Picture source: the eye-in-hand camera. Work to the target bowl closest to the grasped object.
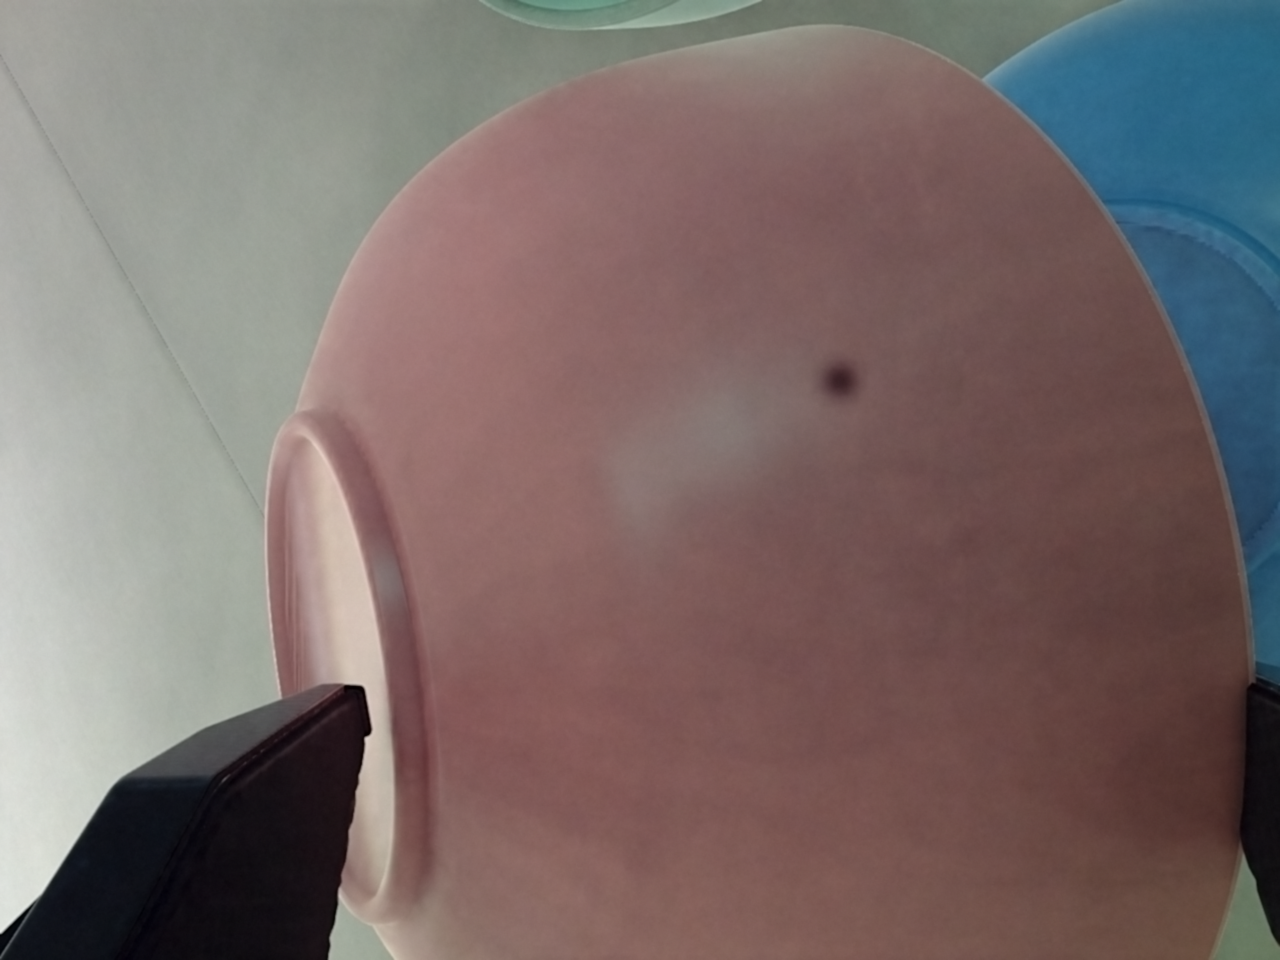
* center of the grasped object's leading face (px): (776, 582)
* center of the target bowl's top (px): (1096, 411)
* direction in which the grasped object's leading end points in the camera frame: [0.88, -0.11, 0.47]
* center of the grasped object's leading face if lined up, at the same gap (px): (995, 423)
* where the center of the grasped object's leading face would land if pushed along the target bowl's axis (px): (895, 550)
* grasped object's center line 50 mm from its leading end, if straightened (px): (483, 662)

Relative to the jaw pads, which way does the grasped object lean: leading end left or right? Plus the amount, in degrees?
right, 59°

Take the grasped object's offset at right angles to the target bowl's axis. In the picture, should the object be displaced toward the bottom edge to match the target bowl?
No

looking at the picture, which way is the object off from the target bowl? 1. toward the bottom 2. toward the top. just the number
1

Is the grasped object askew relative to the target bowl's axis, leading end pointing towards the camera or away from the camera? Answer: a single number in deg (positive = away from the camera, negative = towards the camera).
-21

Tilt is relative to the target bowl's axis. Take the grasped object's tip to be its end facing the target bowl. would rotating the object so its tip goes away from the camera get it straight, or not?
yes

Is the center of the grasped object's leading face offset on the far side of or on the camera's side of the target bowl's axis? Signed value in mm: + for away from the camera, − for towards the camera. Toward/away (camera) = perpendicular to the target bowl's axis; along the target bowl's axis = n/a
33.2

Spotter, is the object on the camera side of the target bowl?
No
